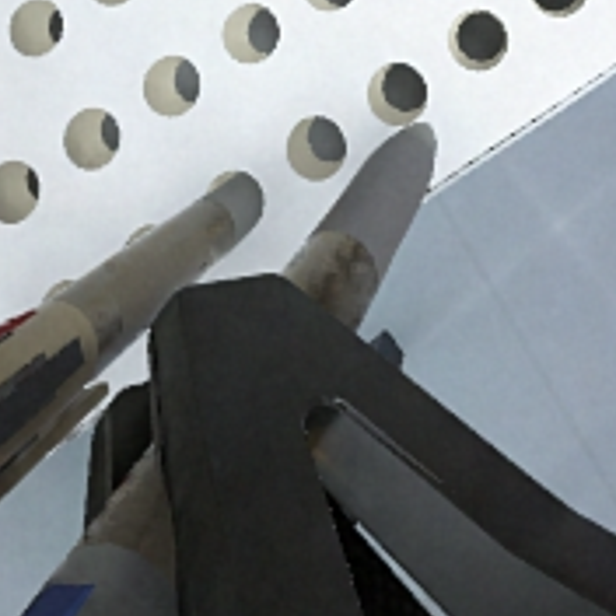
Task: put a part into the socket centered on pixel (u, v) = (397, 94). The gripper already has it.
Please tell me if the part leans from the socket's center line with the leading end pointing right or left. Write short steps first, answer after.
Leading end at (426, 128)
50 mm back along its center line: (335, 274)
If it were straight, that would be at (390, 185)
The difference has a component of 55.4 px left
At about 7.95 px/mm, that's 55.4 / 7.95 = 7.0 mm
Its back end leans asin(7.0 / 50) = 8° that way, so its leading end points right
Final answer: Right
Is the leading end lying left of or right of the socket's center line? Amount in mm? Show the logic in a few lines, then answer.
Leading end at (426, 128), socket at (397, 94)
Gap along the axis ≈ 11.6 mm
Pushed straight in, it lands at (432, 120)
Its miss has a component of 34.6 px right
Scale that way ≈ 5.15 px/mm
Offset = 34.6 / 5.15 = 6.7 mm
Final answer: Right, 6.7 mm
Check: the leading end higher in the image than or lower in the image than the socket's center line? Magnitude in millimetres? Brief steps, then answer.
Leading end at (426, 128), socket at (397, 94)
Gap along the axis ≈ 11.6 mm
Pushed straight in, it lands at (432, 120)
Its miss has a component of 25.6 px down in the image
Scale that way ≈ 5.44 px/mm
Offset = 25.6 / 5.44 = 4.7 mm
Final answer: Lower, 4.7 mm
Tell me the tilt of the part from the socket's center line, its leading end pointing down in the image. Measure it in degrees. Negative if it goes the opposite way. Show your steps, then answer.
Leading end at (426, 128)
50 mm back along its center line: (335, 274)
If it were straight, that would be at (390, 185)
The difference has a component of 93.1 px down in the image
At about 8.71 px/mm, that's 93.1 / 8.71 = 10.7 mm
Its back end leans asin(10.7 / 50) = 12° that way, so its leading end points up in the image
Final answer: -12
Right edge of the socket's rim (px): (428, 94)
